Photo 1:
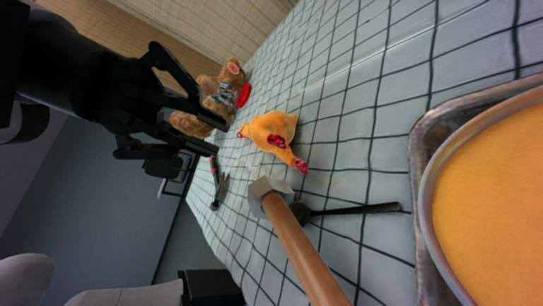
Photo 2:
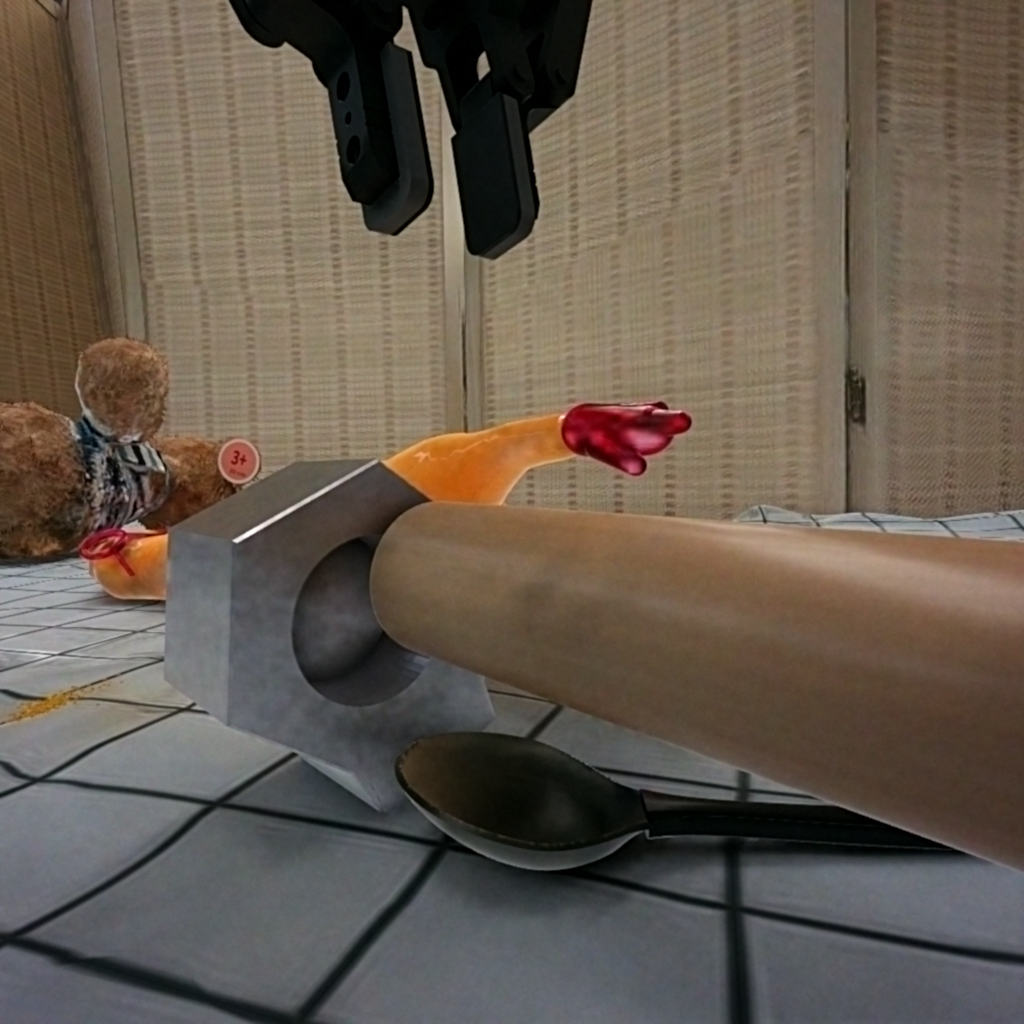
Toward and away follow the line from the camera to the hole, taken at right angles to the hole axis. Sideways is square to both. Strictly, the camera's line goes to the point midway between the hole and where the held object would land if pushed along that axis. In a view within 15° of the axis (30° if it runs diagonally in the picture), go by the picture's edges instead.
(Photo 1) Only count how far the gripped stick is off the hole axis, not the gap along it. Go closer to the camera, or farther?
Farther.

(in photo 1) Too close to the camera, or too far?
Too close.

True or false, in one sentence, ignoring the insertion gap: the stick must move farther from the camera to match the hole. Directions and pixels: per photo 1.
True, it must move farther from the camera.
